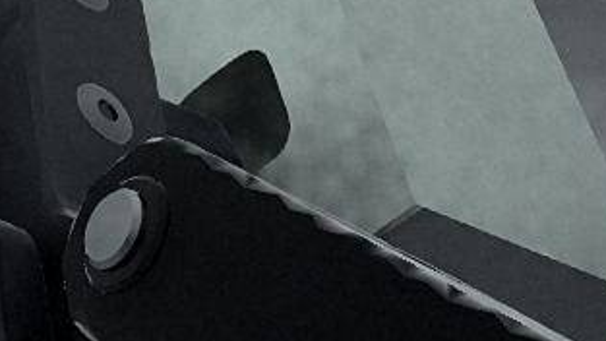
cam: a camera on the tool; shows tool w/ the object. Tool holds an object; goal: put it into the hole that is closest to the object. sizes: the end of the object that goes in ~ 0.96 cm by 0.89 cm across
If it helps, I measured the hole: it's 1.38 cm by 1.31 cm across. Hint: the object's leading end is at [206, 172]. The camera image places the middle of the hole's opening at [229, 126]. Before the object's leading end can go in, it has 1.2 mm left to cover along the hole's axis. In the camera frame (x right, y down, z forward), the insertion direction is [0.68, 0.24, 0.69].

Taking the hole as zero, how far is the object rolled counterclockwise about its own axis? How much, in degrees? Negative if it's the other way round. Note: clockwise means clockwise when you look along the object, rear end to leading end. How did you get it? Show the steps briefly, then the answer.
Across its leading end, its midline runs from [178, 203] to [236, 141]
Matched to the hole, that would run from [176, 197] to [238, 147]
So it's rolled about 9° counterclockwise
So: 9
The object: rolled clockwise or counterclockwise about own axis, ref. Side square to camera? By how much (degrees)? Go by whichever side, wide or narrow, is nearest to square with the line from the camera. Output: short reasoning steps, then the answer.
Across its leading end, its midline runs from [178, 203] to [236, 141]
Square to the camera, that would run from [192, 216] to [221, 129]
So it's rolled about 34° clockwise
So: 34° clockwise
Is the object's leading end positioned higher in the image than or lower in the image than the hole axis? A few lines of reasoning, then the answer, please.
Leading end at [206, 172], hole at [229, 126]
Gap along the axis ≈ 1.2 mm
Pushed straight in, it lands at [215, 175]
Its miss has a component of 51.7 px toward the bottom of the picture
Scale that way ≈ 10.16 px/mm
Offset = 51.7 / 10.16 = 5.1 mm
So: lower
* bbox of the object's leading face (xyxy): [163, 111, 253, 234]
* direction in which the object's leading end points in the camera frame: [0.69, 0.21, 0.69]
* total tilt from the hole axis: 2°
